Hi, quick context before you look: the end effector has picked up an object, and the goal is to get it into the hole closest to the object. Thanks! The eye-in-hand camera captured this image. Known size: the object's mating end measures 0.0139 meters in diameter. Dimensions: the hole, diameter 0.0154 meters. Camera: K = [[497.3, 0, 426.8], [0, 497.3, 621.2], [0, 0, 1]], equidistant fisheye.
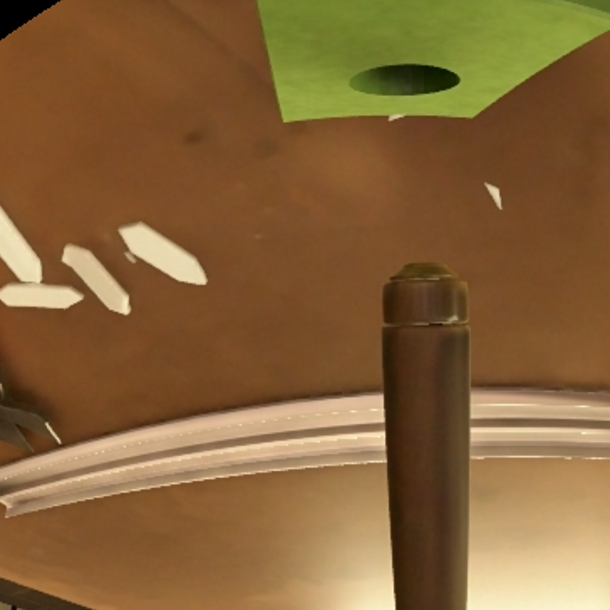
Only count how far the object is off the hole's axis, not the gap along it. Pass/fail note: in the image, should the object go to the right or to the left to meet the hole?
To the left
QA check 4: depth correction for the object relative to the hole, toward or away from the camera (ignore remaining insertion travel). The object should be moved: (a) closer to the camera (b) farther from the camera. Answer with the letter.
a
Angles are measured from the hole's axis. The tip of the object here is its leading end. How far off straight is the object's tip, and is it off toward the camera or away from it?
6°, away from the camera
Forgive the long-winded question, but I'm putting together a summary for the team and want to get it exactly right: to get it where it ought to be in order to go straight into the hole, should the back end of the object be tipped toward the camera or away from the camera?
Away
